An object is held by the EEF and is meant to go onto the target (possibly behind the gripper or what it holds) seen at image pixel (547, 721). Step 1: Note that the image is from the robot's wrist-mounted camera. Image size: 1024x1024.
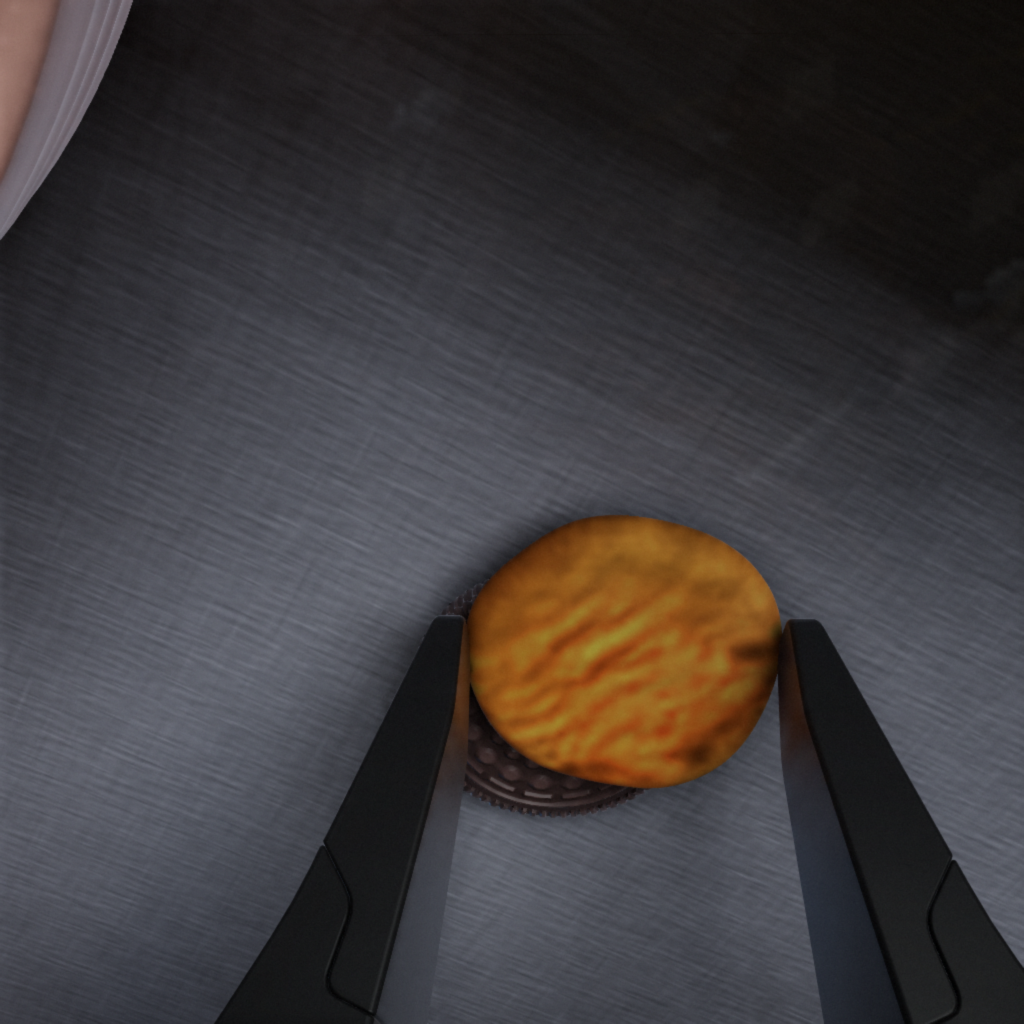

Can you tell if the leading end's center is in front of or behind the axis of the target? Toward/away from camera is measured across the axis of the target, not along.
in front
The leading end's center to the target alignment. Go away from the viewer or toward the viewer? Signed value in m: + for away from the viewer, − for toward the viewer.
0.0136
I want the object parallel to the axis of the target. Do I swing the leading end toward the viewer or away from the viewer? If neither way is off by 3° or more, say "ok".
ok
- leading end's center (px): (622,647)
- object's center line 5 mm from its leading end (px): (623,667)
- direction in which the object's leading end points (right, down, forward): [0.06, -0.44, 0.90]
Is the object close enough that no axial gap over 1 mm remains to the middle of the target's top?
yes
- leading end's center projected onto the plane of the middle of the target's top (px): (622,643)
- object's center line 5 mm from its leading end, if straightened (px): (624,667)
